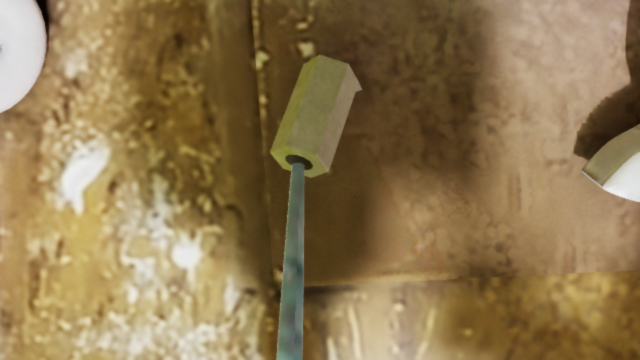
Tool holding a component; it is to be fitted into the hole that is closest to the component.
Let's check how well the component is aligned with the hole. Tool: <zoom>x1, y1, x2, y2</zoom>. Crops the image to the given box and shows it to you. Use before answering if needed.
<zoom>180, 100, 360, 280</zoom>
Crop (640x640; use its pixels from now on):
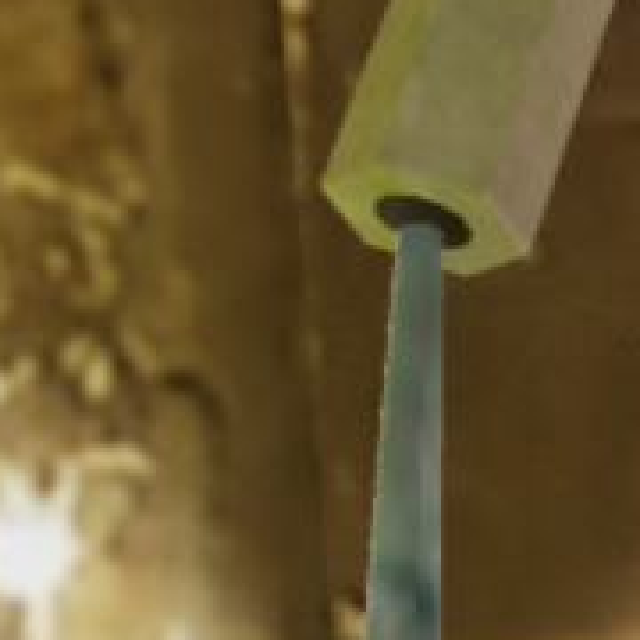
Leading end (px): (419,234)
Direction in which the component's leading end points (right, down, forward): [0.02, -0.87, 0.49]
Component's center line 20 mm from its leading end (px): (409,470)
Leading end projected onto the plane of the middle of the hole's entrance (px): (427,211)
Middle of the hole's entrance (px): (423,221)
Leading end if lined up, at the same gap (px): (415,244)

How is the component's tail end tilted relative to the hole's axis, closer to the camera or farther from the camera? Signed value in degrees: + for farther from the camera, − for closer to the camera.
-7
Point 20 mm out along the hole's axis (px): (340,450)

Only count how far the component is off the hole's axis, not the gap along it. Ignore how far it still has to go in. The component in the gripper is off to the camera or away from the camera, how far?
To the camera, 2.1 mm.

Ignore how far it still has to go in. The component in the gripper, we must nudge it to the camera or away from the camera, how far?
Away from the camera, 2.1 mm.

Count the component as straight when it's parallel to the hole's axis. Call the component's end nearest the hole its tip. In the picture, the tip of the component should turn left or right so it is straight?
right
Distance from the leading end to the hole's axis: 2.1 mm
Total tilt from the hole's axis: 16°
